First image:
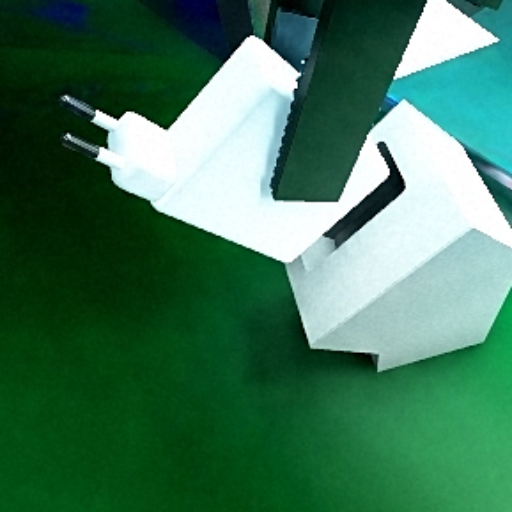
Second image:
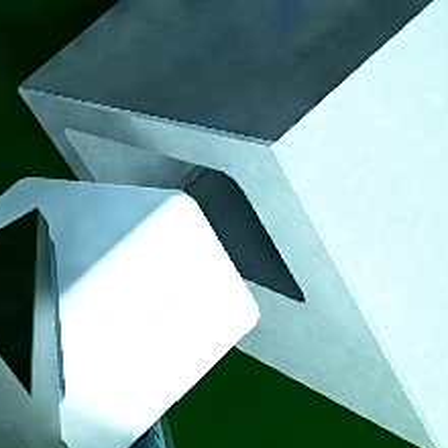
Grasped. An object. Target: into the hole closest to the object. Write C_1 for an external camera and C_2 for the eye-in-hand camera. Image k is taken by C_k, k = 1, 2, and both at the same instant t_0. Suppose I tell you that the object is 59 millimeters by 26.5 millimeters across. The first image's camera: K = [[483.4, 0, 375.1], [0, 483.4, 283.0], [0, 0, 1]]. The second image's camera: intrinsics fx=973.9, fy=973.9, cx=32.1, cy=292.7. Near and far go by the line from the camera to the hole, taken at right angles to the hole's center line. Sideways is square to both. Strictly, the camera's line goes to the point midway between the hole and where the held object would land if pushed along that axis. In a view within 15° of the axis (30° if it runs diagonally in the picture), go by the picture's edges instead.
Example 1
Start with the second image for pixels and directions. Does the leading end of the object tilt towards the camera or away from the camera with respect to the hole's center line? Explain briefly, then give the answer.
If it were straight, the object would be seen about 75° from end-on
It's seen about 69° from end-on
Its back end leans 75 - 69 = 6° towards the camera, so its leading end points away from the camera
Answer: Away

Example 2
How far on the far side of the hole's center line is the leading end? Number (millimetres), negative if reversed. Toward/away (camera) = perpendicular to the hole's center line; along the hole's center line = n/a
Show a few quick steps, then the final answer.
The second image: leading end at (134, 234), hole at (171, 206)
The first image: leading end at (329, 201), hole at (343, 208)
Let g be the gap along the axis, d the offset away from the second image's camera, and s the offset downward in the second image
s ≈ -0.7 mm
In the second image it looks 8.1 mm out along the axis: 0.95 g + 0.3 d = 8.1
In the first image it looks -0.5 mm across the axis (down is positive): 0.99 d + 0.1 s = -0.5
Solving: g = 8.7 mm, d = -0.4 mm
Answer: -0.4

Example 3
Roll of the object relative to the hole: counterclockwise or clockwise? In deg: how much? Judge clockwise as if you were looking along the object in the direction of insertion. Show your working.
Across its leading end, its midline runs from (98, 178) to (168, 287)
Matched to the hole, that would run from (101, 178) to (165, 286)
So it's rolled about 5° counterclockwise
Answer: 5° counterclockwise

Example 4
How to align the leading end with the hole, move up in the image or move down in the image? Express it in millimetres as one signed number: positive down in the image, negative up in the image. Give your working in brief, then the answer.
Leading end at (134, 234), hole at (171, 206)
Gap along the axis ≈ 8.6 mm
Pushed straight in, it lands at (169, 203)
Its miss has a component of 3.8 px up in the image
Scale that way ≈ 5.54 px/mm
Offset = 3.8 / 5.54 = 0.7 mm
Answer: 0.7
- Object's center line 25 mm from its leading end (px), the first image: (285, 174)
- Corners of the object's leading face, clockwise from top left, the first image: (274, 223), (369, 134), (393, 175), (290, 265)
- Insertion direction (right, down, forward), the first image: [0.62, 0.16, 0.76]
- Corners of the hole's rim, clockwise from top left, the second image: (59, 126), (234, 174), (311, 307), (127, 228)
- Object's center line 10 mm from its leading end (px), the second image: (94, 269)
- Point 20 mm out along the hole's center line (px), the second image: (89, 279)
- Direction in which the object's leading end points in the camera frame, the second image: [0.73, -0.64, 0.25]
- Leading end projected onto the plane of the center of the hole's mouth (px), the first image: (343, 207)
